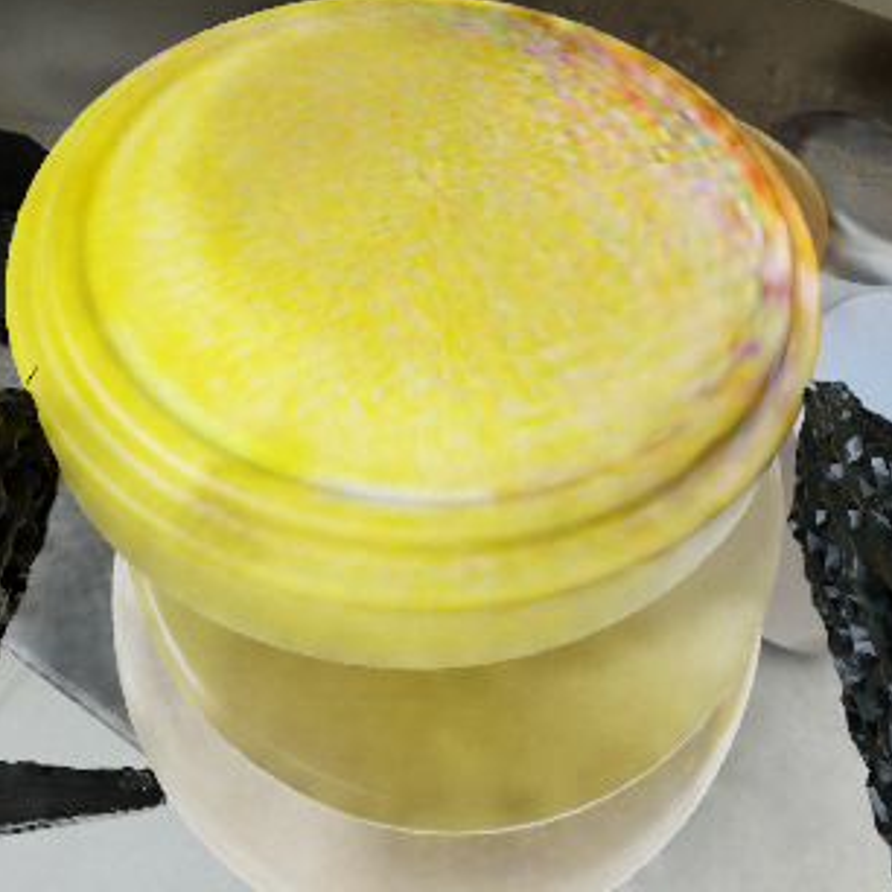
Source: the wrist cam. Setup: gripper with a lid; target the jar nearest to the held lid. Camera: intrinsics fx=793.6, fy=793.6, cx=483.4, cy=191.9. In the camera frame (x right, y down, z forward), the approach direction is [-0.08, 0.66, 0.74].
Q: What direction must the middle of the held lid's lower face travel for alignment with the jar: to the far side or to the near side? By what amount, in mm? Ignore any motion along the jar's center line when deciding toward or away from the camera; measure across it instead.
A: 17 mm to the near side

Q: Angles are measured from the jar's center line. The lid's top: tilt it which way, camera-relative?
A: Toward the camera.

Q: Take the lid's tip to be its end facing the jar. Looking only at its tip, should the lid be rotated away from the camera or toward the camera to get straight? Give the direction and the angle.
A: Away from the camera, 4°

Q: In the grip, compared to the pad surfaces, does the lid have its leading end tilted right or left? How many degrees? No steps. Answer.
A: 3 deg left

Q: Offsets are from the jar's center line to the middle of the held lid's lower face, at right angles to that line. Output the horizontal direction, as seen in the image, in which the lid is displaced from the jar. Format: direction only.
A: left

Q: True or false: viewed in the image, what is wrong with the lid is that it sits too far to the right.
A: False

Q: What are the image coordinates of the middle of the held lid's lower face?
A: (428, 272)

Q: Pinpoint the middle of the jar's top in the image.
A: (456, 407)

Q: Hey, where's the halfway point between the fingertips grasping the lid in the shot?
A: (426, 427)

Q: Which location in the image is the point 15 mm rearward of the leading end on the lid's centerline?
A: (433, 210)

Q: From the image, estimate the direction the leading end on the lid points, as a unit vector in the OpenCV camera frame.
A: [-0.09, 0.71, 0.70]

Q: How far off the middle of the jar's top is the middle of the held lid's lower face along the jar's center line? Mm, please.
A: 14 mm

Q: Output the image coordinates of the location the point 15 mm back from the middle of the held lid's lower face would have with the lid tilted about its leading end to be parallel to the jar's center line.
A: (431, 215)

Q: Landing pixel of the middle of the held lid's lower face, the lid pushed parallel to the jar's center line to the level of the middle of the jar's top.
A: (426, 319)

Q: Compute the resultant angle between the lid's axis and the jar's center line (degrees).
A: 4
